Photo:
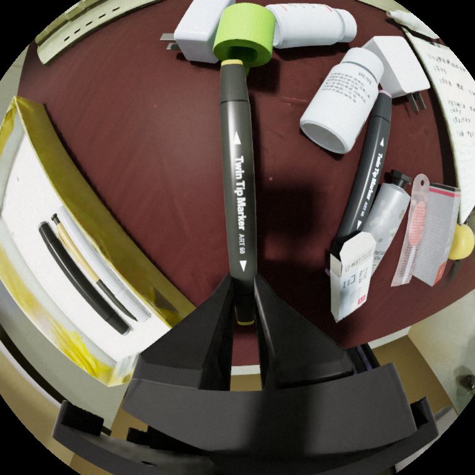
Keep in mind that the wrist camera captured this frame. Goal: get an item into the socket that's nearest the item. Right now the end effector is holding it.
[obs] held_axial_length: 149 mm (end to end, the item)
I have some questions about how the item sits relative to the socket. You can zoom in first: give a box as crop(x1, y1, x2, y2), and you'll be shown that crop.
crop(160, 30, 280, 150)
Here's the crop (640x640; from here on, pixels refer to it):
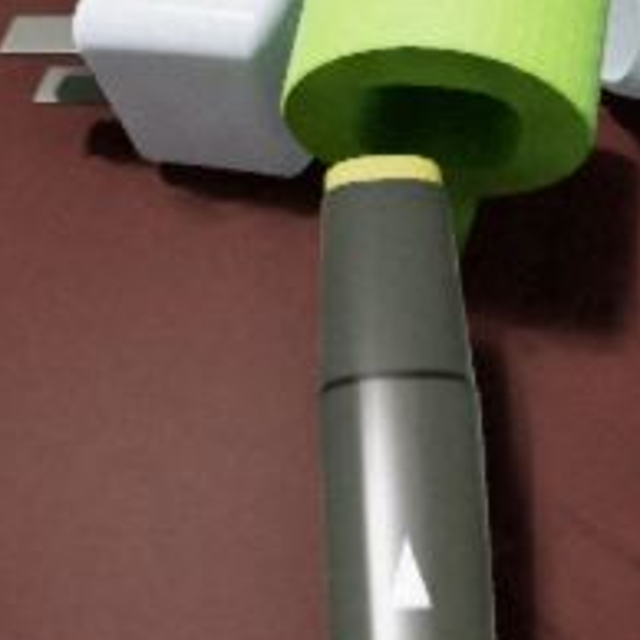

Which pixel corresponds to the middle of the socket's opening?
[436, 129]

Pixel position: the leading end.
[383, 180]

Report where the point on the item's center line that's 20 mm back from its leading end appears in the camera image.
[394, 350]

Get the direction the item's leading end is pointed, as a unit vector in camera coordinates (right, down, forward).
[-0.06, -0.95, -0.32]

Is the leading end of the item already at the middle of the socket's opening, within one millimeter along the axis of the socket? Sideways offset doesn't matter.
No

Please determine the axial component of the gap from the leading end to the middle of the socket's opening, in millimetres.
5

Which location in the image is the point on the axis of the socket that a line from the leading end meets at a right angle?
[429, 166]

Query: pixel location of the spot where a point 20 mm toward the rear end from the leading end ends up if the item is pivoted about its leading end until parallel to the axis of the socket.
[354, 352]

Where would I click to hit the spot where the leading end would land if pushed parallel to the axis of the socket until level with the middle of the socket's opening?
[390, 142]

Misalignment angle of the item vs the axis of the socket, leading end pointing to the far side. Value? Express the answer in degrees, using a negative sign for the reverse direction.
2

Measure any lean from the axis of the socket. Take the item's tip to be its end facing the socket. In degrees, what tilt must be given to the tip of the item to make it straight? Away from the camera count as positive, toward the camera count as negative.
-2°

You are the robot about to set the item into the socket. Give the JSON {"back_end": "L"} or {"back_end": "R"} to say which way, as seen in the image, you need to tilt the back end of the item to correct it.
{"back_end": "L"}

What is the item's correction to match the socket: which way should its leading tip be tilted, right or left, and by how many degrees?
Right, 10 degrees

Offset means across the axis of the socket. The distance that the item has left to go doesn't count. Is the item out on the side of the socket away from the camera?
Yes

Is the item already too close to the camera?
No

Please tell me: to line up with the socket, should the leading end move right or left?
Right

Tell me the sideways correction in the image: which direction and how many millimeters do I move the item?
Right, 4 mm

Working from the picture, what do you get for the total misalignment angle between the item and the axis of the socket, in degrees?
11
